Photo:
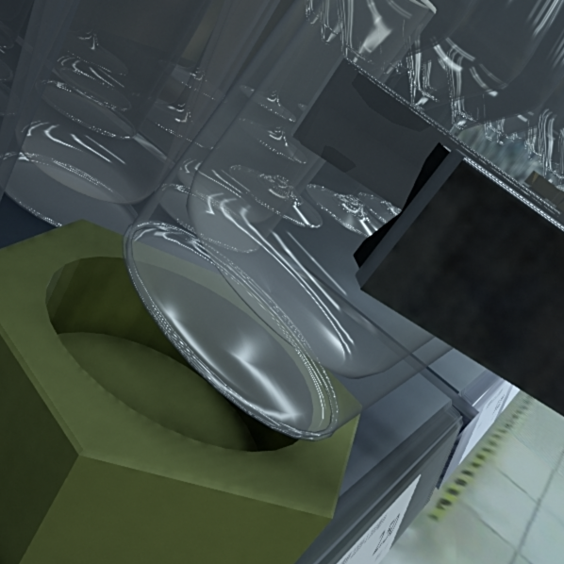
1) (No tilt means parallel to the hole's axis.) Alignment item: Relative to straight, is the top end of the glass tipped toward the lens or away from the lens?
The top end is tipped 4° away from the lens.
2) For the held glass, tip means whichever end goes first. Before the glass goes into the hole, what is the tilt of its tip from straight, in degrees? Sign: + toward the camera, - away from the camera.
+4°
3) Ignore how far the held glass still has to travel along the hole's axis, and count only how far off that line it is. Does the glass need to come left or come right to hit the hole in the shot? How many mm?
Left, 7 mm
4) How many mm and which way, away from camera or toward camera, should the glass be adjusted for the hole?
2 mm away from the camera.
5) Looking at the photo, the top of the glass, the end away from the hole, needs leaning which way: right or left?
left
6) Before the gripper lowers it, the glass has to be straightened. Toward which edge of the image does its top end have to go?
Left
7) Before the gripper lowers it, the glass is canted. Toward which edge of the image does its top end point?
Right
